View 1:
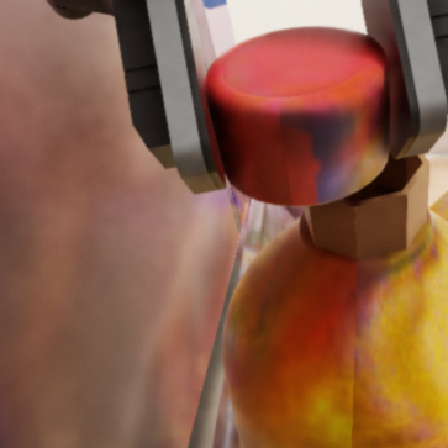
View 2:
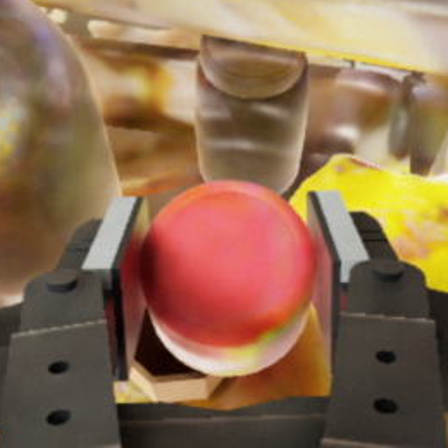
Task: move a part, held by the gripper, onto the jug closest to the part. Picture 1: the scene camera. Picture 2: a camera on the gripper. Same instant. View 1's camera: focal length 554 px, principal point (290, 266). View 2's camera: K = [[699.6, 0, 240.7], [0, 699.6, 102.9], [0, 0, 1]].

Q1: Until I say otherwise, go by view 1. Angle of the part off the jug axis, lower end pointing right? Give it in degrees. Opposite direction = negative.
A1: 0
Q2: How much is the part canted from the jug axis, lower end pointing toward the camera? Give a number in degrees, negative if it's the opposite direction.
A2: 1
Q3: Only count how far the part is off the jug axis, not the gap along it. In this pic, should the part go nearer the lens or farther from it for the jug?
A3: Farther
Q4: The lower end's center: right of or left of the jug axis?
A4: Left
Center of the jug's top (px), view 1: (360, 163)
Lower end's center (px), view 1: (306, 157)
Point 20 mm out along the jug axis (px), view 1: (356, 82)
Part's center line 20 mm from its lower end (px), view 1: (294, 70)
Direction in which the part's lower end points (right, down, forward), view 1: [0.13, 0.69, 0.71]
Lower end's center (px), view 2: (229, 294)
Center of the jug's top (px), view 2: (175, 317)
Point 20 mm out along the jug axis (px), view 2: (169, 281)
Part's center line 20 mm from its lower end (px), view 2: (228, 257)
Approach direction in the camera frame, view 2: [-0.01, 0.60, 0.80]
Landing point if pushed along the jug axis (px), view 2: (229, 305)
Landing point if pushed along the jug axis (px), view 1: (309, 179)
